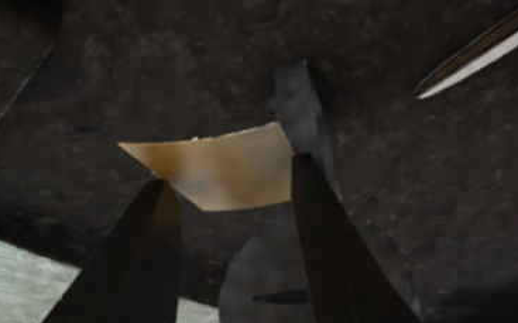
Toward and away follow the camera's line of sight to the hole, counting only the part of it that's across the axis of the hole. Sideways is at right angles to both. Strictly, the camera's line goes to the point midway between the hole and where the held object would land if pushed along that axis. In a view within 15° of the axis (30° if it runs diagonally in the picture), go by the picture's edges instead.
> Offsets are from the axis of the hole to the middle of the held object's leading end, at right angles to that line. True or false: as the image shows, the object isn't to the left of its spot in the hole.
False

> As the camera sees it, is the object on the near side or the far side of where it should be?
the far side

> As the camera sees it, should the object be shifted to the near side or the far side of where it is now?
the near side

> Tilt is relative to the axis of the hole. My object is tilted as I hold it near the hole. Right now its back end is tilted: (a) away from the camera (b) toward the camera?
b

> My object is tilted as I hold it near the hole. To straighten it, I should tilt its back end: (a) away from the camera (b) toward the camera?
a

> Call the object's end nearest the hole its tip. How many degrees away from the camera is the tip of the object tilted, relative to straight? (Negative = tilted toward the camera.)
16.0°
